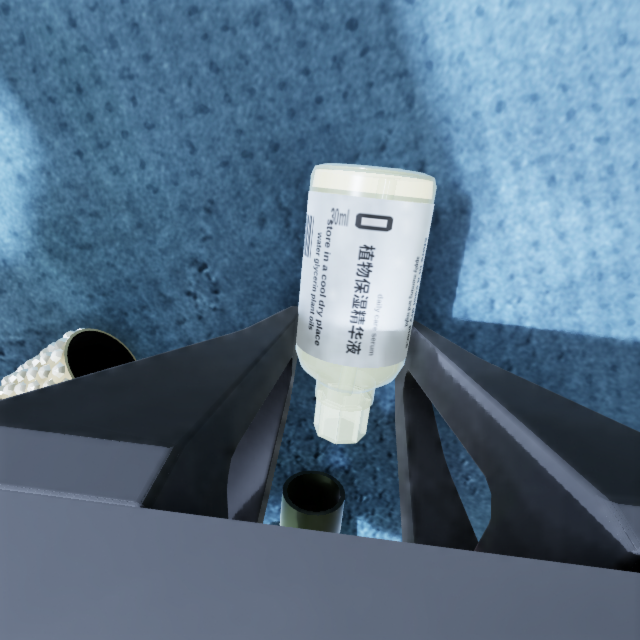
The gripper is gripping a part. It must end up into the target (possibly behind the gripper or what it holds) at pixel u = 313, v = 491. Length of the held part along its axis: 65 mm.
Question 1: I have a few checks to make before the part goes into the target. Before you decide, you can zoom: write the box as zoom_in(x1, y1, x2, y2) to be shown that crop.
zoom_in(110, 220, 460, 570)
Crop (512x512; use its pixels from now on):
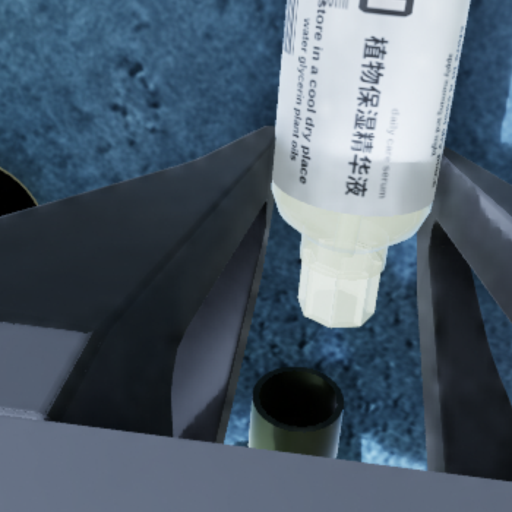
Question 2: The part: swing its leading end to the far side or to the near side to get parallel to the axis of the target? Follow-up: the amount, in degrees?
0°
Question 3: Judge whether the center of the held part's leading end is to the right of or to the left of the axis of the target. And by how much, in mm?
5.0 mm right
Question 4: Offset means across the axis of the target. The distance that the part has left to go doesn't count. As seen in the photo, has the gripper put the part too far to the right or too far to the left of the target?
It has put it too far to the right.
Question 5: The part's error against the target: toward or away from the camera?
Toward
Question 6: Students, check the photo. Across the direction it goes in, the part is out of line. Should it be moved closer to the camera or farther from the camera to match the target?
Farther
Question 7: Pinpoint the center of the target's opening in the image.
(298,397)
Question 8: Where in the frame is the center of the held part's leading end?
(335,305)
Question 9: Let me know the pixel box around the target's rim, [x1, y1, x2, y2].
[258, 370, 337, 426]
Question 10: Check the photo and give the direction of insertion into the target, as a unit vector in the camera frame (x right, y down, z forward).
[-0.10, 0.95, 0.30]
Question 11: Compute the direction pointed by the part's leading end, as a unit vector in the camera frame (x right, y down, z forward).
[-0.10, 0.95, 0.31]
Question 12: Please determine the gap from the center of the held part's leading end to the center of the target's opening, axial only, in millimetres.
22.8
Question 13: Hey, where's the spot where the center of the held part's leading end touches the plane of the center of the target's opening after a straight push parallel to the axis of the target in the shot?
(322,407)
